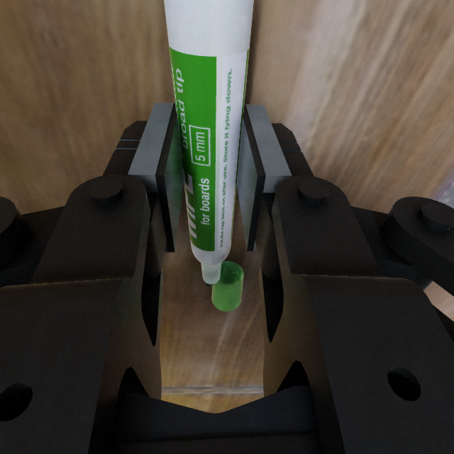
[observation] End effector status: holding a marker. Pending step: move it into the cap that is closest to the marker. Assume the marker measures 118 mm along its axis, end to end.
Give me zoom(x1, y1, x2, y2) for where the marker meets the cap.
zoom(150, 230, 270, 350)
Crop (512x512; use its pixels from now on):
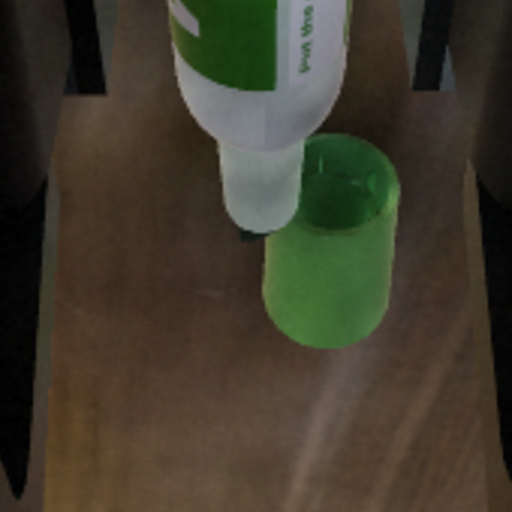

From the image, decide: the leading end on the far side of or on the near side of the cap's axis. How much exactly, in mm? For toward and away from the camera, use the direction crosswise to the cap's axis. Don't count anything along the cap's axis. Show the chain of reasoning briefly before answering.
Leading end at [254, 237], cap at [334, 182]
Gap along the axis ≈ 2.0 mm
Pushed straight in, it lands at [254, 247]
Its miss has a component of 67.5 px to the near side
Scale that way ≈ 7.1 px/mm
Offset = 67.5 / 7.1 = 9.5 mm
Answer: 9.5 mm to the near side

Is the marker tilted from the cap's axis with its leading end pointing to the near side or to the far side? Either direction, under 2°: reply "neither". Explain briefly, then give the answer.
Leading end at [254, 237]
30 mm back along its center line: [251, 66]
If it were straight, that would be at [254, 55]
The difference has a component of 11.0 px to the near side
At about 7.79 px/mm, that's 11.0 / 7.79 = 1.4 mm
Its back end leans asin(1.4 / 30) = 3° that way, so its leading end points to the far side
Answer: Far side

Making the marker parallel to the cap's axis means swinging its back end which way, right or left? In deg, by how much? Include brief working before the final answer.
Leading end at [254, 237]
30 mm back along its center line: [251, 66]
If it were straight, that would be at [254, 55]
The difference has a component of 2.1 px left
At about 10.49 px/mm, that's 2.1 / 10.49 = 0.2 mm
Its back end leans asin(0.2 / 30) = 0° that way
Answer: 0°

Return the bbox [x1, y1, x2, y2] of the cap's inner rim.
[279, 139, 390, 229]

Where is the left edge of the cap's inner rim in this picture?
[278, 180]

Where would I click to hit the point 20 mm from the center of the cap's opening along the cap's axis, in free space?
[343, 70]
